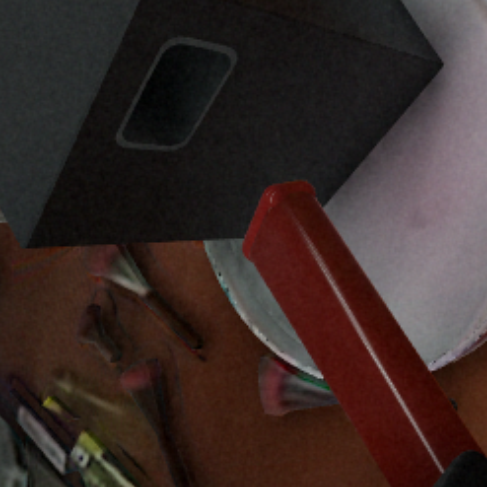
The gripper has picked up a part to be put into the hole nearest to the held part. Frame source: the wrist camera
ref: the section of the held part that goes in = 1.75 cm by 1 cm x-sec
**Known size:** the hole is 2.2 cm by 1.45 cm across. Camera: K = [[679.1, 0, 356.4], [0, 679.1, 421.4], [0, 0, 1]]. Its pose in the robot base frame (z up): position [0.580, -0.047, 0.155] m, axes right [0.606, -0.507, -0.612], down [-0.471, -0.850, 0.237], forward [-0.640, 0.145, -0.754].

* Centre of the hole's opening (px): [176, 99]
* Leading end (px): [270, 211]
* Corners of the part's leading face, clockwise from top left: [262, 180], [309, 173], [278, 238], [235, 247]
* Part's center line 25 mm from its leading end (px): [342, 324]
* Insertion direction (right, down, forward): [-0.51, -0.85, 0.15]
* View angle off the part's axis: 60.1°
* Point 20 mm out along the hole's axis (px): [229, 188]
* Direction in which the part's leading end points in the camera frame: [-0.52, -0.83, 0.20]
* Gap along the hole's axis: 25.6 mm
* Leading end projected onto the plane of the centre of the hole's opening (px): [203, 100]
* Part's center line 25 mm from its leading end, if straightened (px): [341, 327]
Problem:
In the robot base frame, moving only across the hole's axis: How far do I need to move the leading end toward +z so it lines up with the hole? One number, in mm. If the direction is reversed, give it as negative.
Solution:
+5.8
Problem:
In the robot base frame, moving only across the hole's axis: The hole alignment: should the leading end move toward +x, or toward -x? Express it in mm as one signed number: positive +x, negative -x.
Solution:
-0.6
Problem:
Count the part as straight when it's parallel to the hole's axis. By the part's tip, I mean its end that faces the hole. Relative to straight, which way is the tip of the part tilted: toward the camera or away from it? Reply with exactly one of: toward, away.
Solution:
away
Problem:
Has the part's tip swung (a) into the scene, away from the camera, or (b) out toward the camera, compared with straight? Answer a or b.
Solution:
a
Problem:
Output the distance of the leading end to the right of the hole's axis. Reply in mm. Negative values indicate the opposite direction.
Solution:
+4.1
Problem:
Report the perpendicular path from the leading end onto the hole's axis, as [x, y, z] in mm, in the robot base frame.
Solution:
[-0.6, 0.0, 5.8]
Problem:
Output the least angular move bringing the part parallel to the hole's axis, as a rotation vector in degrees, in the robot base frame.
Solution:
[2, 0, -3]
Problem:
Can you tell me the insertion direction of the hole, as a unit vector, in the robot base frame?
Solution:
[0.00, 1.00, 0.00]
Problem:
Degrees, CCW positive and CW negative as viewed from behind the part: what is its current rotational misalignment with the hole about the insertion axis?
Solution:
14.2°
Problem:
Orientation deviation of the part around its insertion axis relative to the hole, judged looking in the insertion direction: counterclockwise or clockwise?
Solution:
counterclockwise
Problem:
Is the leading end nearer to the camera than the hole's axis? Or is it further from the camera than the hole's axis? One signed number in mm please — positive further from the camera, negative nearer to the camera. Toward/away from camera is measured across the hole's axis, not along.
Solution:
+4.1
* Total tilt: 3.5°
